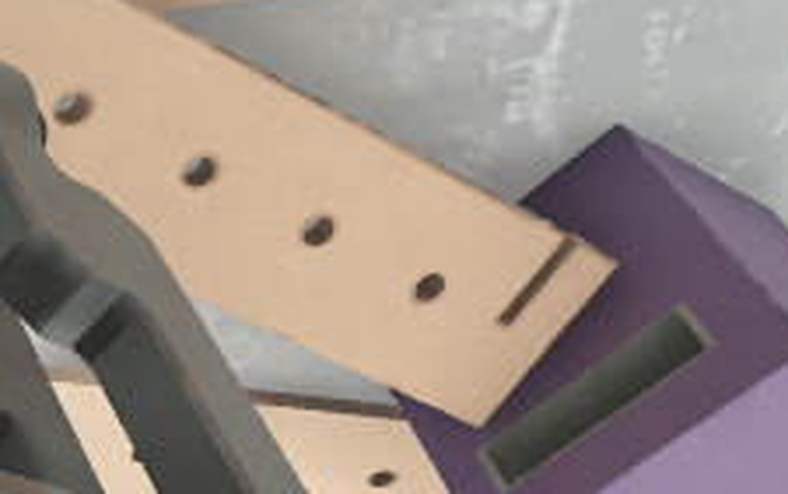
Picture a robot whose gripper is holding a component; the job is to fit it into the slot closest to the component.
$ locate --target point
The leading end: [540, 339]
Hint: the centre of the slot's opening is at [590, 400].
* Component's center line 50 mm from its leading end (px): [316, 228]
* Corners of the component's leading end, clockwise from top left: [602, 249], [618, 263], [479, 427], [465, 412]
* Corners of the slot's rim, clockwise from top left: [483, 447], [675, 309], [707, 348], [507, 487]
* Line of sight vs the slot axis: 33°
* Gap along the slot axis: 3.7 mm
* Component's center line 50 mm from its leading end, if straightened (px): [315, 230]
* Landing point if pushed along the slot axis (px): [556, 347]
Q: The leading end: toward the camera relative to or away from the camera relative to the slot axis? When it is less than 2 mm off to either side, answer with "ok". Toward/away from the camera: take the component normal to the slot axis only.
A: Away
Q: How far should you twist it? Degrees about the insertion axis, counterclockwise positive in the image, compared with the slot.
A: -12
